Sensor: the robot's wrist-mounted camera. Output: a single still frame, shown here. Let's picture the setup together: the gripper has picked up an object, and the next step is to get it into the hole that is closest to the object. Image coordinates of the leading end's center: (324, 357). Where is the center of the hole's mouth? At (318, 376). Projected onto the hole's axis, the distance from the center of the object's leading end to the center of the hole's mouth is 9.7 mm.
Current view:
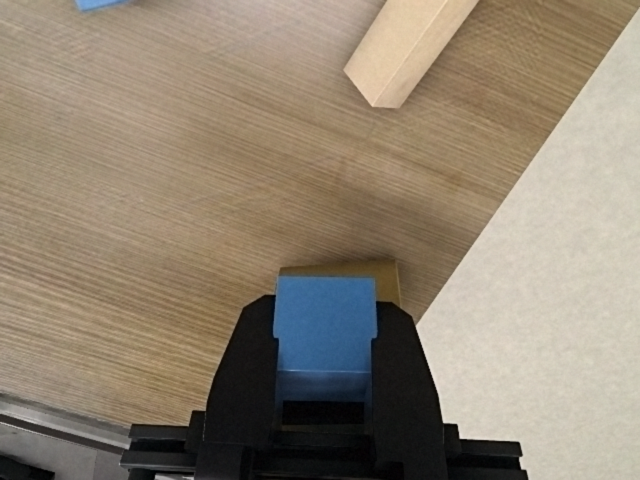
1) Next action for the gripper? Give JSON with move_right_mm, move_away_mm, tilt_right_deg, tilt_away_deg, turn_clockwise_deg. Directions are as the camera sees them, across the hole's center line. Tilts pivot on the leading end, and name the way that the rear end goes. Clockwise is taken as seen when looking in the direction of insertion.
{"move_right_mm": -3.5, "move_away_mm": 1.1, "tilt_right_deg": -4, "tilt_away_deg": 24, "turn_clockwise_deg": 2}

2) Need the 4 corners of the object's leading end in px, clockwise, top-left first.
(284, 316), (366, 318), (369, 402), (278, 400)

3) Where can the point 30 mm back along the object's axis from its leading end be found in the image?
(325, 321)

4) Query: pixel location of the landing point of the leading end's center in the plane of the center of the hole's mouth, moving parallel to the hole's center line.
(328, 376)

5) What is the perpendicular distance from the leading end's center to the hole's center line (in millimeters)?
4 mm
